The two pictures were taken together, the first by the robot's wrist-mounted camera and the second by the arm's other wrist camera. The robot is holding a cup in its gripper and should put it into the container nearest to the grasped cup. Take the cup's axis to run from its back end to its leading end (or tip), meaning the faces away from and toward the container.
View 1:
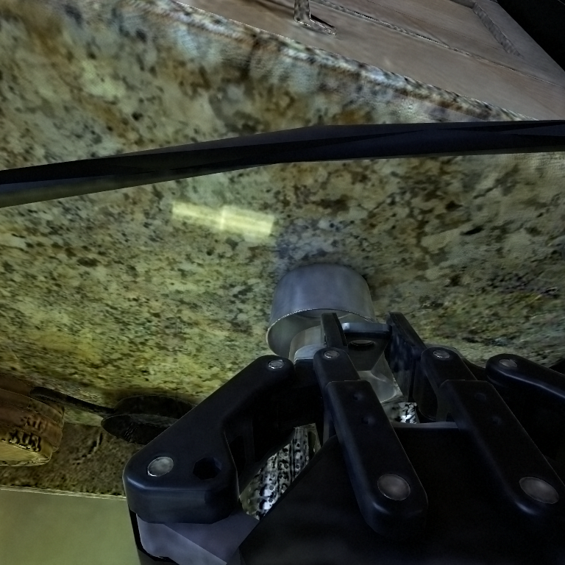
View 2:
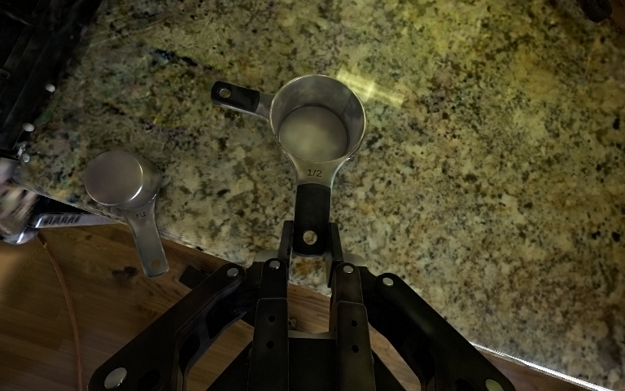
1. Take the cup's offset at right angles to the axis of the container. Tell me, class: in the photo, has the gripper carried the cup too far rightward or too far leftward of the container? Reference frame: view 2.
It has carried it too far leftward.

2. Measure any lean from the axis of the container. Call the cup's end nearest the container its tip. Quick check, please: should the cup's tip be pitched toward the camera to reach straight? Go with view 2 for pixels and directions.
No

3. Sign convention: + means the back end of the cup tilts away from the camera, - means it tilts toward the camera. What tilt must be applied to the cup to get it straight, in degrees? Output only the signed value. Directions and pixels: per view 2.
-6

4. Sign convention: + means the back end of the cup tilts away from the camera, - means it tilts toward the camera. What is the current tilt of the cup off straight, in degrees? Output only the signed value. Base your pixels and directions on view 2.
+6

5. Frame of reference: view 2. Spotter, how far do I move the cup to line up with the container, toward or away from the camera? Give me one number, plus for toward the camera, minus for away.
-23 mm
